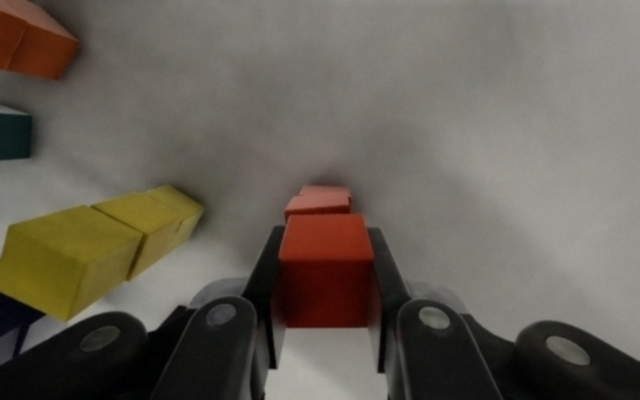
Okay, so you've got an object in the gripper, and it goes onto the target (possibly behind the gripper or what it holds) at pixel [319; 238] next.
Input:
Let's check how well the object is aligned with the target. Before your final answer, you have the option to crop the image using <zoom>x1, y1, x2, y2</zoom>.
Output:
<zoom>260, 190, 400, 330</zoom>
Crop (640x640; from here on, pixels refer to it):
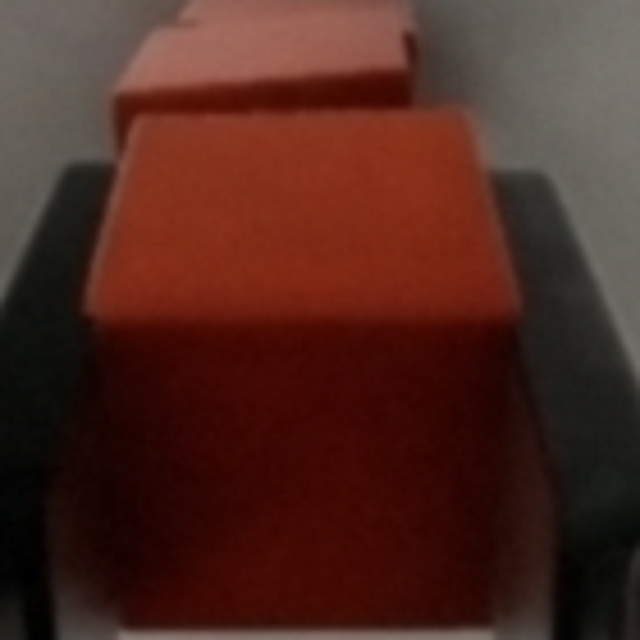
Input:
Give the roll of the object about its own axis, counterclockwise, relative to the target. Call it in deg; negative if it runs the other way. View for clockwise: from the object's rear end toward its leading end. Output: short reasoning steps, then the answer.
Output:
Across its leading end, its midline runs from [146, 253] to [466, 247]
Matched to the target, that would run from [148, 262] to [465, 237]
So it's rolled about 4° clockwise
=> -4
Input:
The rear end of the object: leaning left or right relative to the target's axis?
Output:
Right
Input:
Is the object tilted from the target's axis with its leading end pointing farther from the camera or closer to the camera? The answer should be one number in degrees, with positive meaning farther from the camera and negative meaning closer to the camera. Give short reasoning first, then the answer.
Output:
If it were straight, the object would be seen about 24° from end-on
It's seen about 34° from end-on
Its rear end leans 34 - 24 = 10° farther from the camera, so its leading end points closer to the camera
=> -10
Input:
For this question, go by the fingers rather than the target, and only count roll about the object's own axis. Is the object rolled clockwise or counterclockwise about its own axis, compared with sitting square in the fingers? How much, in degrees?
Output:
2° counterclockwise
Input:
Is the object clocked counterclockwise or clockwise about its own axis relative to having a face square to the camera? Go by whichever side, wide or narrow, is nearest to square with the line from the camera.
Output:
Counterclockwise
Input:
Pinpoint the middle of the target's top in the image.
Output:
[273, 223]
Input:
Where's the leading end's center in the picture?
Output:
[305, 250]
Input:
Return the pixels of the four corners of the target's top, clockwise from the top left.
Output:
[106, 93], [412, 66], [434, 348], [145, 369]
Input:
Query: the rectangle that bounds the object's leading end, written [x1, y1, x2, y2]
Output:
[132, 104, 470, 380]
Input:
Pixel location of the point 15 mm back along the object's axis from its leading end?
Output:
[305, 373]
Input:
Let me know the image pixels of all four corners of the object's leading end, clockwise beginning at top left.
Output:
[132, 112], [470, 104], [462, 375], [159, 380]
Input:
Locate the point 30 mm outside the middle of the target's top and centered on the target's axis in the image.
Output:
[250, 409]
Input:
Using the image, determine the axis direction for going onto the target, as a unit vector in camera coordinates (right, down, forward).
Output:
[0.05, -0.24, 0.97]
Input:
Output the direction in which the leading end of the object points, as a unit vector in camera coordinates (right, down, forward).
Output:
[0.03, -0.41, 0.91]
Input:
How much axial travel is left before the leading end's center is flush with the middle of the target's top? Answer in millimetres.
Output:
7.1 mm
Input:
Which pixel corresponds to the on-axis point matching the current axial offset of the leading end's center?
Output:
[269, 257]
